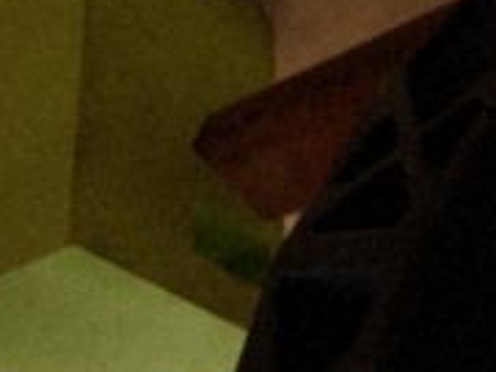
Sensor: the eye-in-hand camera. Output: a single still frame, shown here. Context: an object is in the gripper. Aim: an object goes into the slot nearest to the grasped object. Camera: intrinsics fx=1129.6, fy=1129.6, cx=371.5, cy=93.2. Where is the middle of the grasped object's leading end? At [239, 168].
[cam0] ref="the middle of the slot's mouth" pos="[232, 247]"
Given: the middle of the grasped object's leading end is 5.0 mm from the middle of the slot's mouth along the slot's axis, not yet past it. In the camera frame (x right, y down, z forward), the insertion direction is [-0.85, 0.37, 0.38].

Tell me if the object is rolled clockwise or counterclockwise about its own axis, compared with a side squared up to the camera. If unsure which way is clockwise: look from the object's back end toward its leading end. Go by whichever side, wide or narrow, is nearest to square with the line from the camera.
counterclockwise

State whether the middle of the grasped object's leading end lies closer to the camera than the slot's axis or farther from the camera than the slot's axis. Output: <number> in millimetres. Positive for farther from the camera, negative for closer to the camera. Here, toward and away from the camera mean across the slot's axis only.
1

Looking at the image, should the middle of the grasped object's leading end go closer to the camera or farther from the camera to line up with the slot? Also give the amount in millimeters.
1 mm closer

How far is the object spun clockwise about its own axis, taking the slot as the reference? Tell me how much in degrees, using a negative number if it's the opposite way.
22

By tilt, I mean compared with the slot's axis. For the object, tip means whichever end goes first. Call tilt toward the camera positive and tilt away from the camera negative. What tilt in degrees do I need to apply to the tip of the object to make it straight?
+14°

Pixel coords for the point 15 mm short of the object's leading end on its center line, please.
[317, 135]

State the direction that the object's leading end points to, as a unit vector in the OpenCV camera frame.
[-0.73, 0.32, 0.60]

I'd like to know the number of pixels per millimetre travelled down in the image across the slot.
7.4

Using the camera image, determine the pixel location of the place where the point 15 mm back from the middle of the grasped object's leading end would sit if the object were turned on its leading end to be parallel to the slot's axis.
[331, 128]

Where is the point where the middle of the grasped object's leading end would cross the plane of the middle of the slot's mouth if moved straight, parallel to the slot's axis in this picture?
[210, 180]

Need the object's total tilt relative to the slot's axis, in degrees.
14
